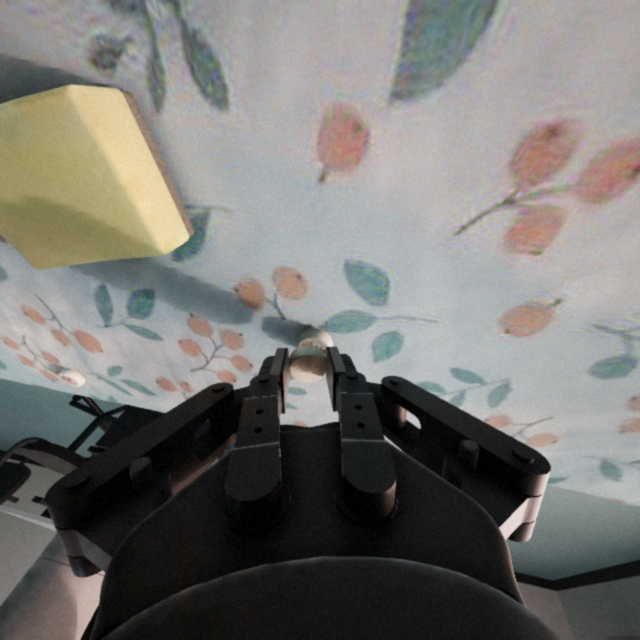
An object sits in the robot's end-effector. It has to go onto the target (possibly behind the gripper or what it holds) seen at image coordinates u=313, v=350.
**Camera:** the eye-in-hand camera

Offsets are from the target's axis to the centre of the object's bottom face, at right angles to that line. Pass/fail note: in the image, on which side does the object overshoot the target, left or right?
Left
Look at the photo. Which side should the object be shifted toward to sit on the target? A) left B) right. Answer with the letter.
B
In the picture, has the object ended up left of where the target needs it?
Yes
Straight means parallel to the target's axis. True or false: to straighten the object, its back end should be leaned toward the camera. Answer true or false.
false
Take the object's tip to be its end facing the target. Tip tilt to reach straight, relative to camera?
11° toward the camera.
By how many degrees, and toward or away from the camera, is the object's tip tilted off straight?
11 degrees, away from the camera.
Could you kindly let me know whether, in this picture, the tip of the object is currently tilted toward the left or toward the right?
The tip is tilted toward the left.
